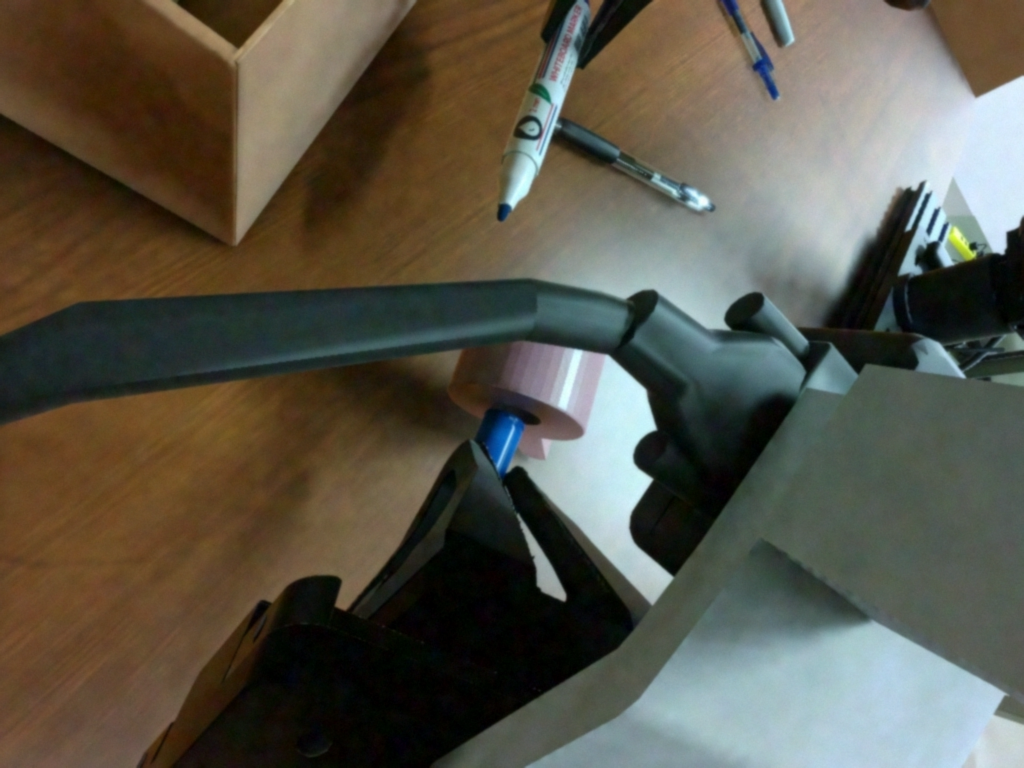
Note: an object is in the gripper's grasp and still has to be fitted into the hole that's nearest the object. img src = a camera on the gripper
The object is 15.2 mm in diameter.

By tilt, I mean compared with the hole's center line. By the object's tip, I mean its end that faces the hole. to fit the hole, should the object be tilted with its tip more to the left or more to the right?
left
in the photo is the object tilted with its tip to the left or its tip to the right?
right
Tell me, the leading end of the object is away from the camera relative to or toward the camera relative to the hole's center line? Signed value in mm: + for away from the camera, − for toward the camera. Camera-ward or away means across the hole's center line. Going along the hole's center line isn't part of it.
-4.2
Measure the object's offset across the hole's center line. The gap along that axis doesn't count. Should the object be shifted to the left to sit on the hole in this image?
No
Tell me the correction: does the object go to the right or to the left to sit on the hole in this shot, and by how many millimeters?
To the right, 2.8 millimeters
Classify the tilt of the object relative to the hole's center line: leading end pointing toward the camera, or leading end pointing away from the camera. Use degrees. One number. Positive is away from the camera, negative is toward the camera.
+7
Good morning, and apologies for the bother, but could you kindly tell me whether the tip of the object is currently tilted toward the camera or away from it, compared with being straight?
Away
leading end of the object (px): [504, 419]
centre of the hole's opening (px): [514, 414]
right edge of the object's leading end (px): [524, 427]
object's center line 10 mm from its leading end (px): [494, 444]
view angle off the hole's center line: 75°
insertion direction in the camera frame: [0.30, -0.90, 0.32]
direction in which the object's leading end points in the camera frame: [0.36, -0.83, 0.43]
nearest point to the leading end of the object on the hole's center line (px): [511, 424]
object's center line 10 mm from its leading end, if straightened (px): [496, 446]
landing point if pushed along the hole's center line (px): [508, 409]
